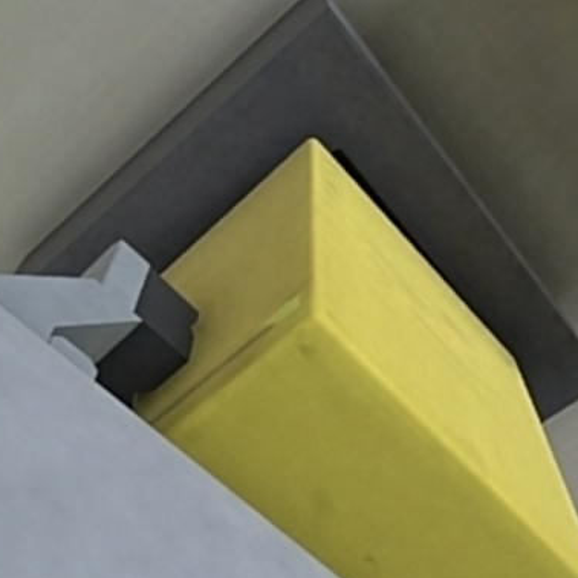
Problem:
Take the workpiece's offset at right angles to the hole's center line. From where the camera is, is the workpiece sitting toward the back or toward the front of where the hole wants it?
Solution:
front
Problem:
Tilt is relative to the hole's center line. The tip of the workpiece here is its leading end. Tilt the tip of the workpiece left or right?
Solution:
Left
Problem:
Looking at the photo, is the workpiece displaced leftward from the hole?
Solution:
Yes
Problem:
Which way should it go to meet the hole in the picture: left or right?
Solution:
Right
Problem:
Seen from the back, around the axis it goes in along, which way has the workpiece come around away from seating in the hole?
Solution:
Counterclockwise
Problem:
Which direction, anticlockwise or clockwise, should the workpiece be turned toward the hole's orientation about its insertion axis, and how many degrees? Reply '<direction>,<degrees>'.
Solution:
clockwise,3
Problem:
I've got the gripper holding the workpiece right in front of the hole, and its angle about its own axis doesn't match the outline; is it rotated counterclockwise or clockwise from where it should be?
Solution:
It's rotated 3° counterclockwise from where it should be.
